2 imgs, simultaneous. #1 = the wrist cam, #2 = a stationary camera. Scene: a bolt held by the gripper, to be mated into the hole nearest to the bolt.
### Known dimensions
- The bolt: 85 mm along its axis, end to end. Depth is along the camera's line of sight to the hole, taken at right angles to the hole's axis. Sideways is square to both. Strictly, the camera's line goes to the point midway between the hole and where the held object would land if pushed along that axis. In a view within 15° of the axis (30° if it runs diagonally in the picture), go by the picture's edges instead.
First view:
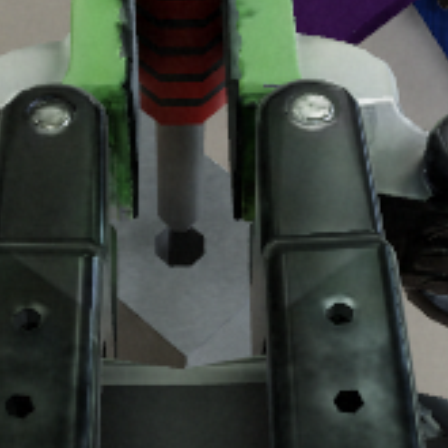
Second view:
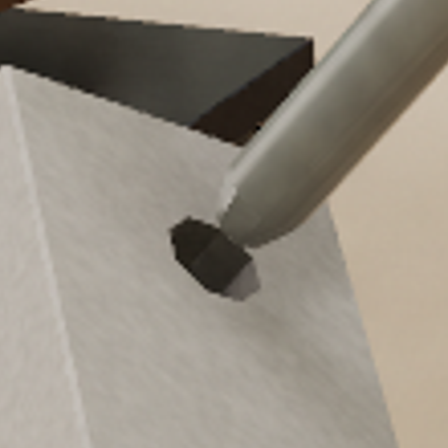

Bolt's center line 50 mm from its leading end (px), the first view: (180, 52)
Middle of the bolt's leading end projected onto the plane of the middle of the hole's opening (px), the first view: (179, 235)
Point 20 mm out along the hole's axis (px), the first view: (182, 193)
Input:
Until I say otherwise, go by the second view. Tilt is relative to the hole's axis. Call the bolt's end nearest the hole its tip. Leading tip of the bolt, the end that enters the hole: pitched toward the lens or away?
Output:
Away
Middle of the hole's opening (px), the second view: (214, 259)
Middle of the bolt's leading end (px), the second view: (238, 228)
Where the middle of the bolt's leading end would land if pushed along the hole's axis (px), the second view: (204, 268)
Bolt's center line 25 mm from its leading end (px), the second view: (403, 40)
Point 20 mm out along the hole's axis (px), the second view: (343, 107)
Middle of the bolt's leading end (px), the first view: (179, 221)
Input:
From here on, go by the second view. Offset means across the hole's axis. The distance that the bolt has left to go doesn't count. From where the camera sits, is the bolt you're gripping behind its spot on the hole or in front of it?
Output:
In front
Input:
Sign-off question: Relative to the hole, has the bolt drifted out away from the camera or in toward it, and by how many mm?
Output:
In toward the camera, 2.3 mm
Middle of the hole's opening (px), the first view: (180, 245)
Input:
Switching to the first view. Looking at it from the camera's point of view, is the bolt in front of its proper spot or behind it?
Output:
behind
